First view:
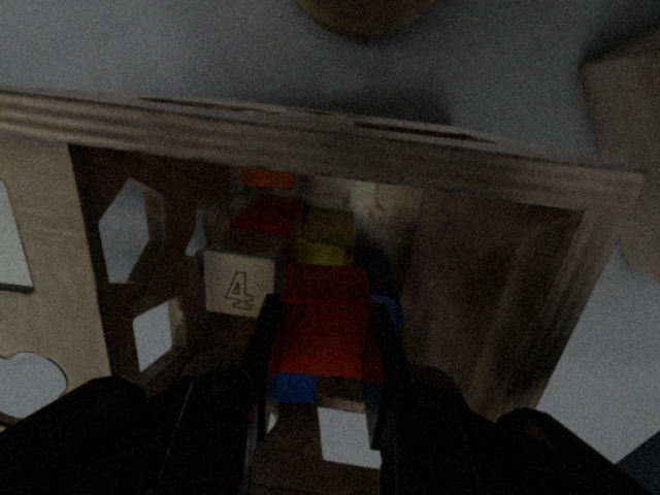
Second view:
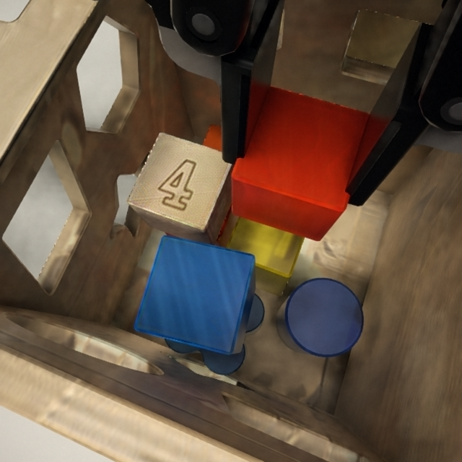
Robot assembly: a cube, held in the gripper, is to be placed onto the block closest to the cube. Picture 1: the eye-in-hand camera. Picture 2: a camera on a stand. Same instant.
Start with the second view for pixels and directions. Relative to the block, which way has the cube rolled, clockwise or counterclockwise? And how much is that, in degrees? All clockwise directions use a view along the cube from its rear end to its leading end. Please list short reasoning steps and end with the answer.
Across its leading end, its midline runs from (245, 174) to (332, 201)
Matched to the block, that would run from (245, 172) to (331, 203)
So it's rolled about 3° counterclockwise
Answer: counterclockwise, 3 deg
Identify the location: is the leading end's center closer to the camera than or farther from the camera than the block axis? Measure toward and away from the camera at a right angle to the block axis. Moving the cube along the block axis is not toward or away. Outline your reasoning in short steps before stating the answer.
The second view: leading end at (288, 188), block at (268, 233)
The first view: leading end at (325, 297), block at (322, 268)
Let g be the gap along the axis, d the offset away from the second view's camera, and s the offset to the right in the second view
s ≈ 4.3 mm
In the second view it looks 14.9 mm out along the axis: 0.29 g + 0.95 d - 0.05 s = 14.9
In the first view it looks 10.7 mm out along the axis: 0.46 g - 0.86 d - 0.21 s = 10.7
Solving: g = 35.0 mm, d = 5.2 mm
Answer: farther
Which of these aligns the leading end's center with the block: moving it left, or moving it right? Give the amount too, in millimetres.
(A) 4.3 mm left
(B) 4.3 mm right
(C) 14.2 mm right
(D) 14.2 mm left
A
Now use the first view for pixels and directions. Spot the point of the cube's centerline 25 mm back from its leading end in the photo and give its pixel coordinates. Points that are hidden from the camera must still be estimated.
(323, 337)
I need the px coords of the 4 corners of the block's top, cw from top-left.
(297, 238), (355, 246), (346, 297), (292, 289)
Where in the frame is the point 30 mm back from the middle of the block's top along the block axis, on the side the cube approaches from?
(316, 301)
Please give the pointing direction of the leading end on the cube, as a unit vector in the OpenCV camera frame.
[0.01, -0.39, 0.92]
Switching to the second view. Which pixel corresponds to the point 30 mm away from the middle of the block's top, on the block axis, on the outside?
(271, 206)
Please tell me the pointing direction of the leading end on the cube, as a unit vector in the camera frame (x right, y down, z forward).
[0.01, 0.30, 0.96]
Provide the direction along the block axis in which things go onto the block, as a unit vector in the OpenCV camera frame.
[0.06, 0.30, 0.95]
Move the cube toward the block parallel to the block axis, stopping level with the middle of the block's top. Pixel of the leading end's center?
(281, 223)
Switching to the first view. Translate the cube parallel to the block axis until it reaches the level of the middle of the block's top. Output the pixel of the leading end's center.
(330, 259)
